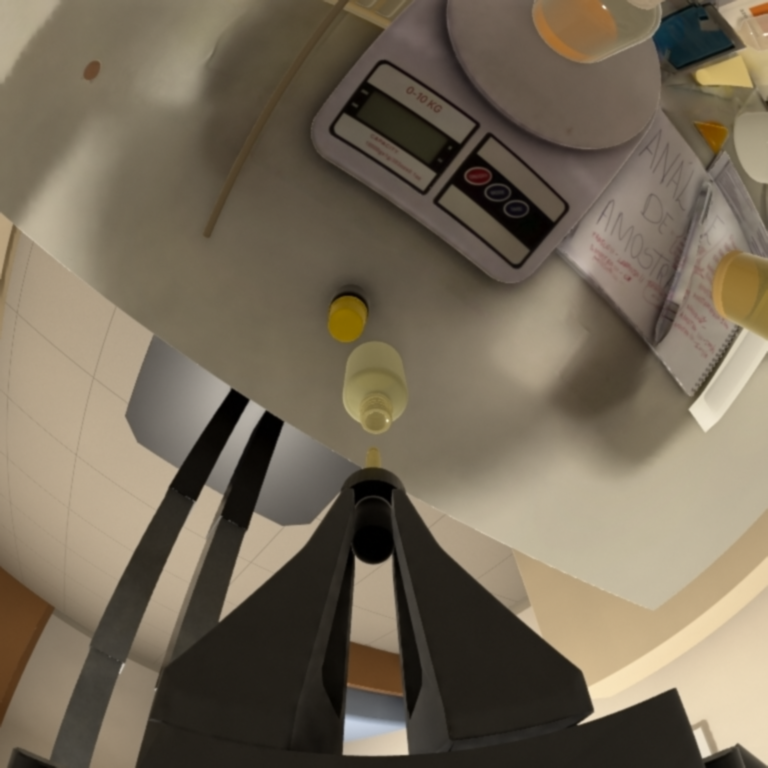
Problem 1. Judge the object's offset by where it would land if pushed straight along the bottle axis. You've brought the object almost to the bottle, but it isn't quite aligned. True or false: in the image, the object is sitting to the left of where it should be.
True
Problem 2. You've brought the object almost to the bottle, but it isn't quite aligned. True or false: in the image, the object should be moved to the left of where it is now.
False
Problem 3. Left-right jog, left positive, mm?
-1.8 mm
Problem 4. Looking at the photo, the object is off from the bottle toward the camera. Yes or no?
No
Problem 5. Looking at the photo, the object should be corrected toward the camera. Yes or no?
Yes
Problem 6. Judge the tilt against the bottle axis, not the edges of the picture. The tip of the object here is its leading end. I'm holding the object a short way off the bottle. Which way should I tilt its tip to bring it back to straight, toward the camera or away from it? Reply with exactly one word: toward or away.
toward
